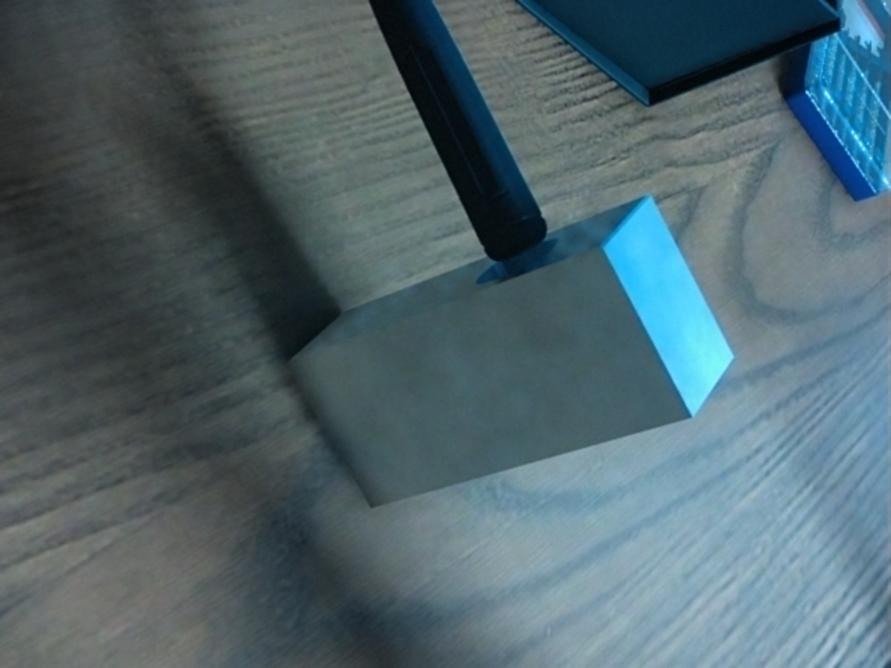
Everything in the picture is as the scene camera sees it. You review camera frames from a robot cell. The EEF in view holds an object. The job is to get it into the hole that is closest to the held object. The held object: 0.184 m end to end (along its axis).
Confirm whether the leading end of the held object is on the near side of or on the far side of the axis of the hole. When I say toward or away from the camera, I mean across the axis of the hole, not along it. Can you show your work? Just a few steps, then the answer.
Leading end at (523, 253), hole at (516, 261)
Gap along the axis ≈ 2.1 mm
Pushed straight in, it lands at (527, 261)
Its miss has a component of 4.8 px to the near side
Scale that way ≈ 0.86 px/mm
Offset = 4.8 / 0.86 = 5.6 mm
So: near side

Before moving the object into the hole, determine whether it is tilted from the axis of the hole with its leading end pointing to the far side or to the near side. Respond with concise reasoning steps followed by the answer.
If it were straight, the object would be seen about 78° from end-on
It's seen about 99° from end-on
Its tail end leans 99 - 78 = 21° to the far side, so its leading end points to the near side
So: near side
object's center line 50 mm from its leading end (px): (432, 69)
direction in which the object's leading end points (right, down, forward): [0.43, 0.89, -0.13]
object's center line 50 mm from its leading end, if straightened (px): (422, 66)
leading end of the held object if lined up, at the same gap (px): (512, 253)
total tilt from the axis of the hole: 21°
